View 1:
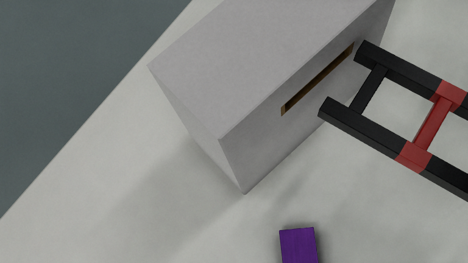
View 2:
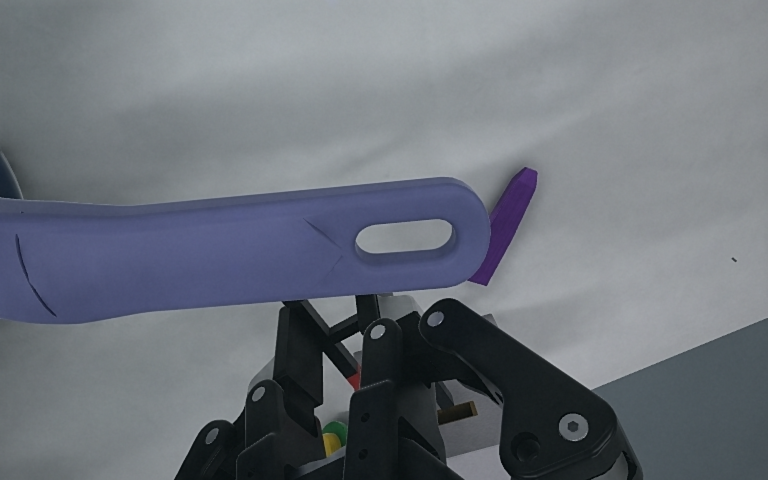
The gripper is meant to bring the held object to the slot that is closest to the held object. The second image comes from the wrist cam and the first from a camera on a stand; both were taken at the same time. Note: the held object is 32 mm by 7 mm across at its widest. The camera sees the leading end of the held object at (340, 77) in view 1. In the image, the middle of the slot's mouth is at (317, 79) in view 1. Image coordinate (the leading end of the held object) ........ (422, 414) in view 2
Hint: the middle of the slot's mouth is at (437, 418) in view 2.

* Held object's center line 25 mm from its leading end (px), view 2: (394, 378)
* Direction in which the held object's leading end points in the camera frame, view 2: [0.51, 0.77, 0.38]
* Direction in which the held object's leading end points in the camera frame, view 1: [-0.83, -0.51, 0.24]
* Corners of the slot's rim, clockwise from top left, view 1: (284, 104), (350, 45), (348, 55), (285, 112)
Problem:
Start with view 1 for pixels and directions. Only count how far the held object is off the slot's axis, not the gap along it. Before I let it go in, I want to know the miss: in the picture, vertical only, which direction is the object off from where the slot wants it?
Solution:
Up
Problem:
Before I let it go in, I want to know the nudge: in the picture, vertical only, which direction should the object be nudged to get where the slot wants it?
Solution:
Down
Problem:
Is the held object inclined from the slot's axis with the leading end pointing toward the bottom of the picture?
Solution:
Yes
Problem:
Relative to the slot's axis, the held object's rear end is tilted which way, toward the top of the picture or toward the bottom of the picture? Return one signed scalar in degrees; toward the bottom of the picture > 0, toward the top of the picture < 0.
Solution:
-12
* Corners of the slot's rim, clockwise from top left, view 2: (402, 420), (469, 402), (473, 415), (403, 434)
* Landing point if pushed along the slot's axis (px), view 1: (329, 67)
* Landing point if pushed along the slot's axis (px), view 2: (425, 423)
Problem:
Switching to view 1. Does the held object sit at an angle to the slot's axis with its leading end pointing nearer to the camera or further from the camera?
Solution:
Nearer
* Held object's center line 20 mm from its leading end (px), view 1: (391, 105)
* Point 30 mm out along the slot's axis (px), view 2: (420, 371)
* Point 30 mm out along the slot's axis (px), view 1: (381, 135)
